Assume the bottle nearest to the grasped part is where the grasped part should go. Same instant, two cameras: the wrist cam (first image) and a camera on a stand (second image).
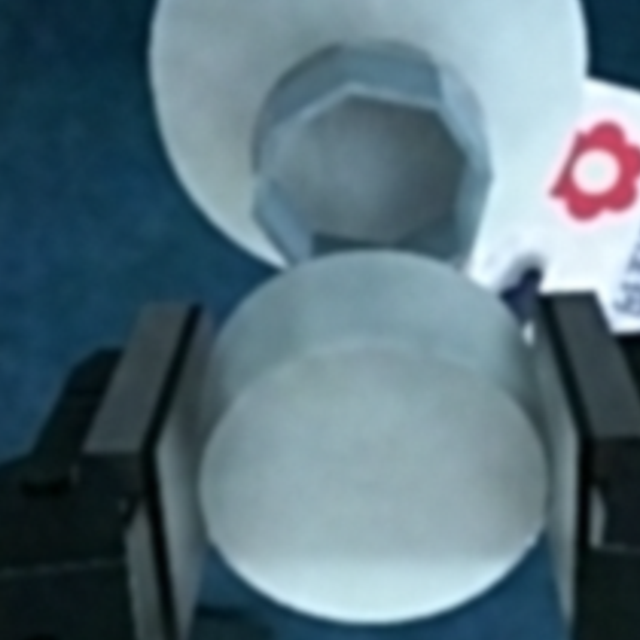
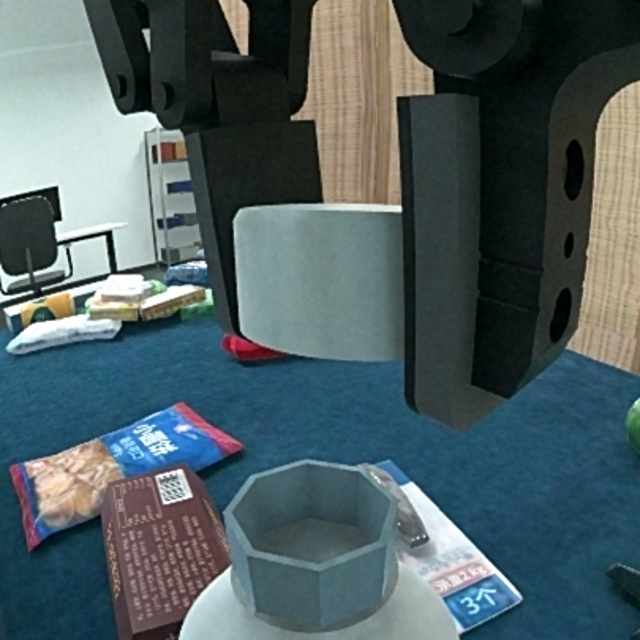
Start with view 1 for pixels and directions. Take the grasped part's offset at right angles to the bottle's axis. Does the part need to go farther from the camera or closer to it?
Closer to the camera, by 10 mm.

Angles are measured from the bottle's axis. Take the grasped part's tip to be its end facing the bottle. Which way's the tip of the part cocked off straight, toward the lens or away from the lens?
Toward

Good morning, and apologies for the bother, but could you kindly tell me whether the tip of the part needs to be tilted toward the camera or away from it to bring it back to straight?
Away

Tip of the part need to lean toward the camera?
No
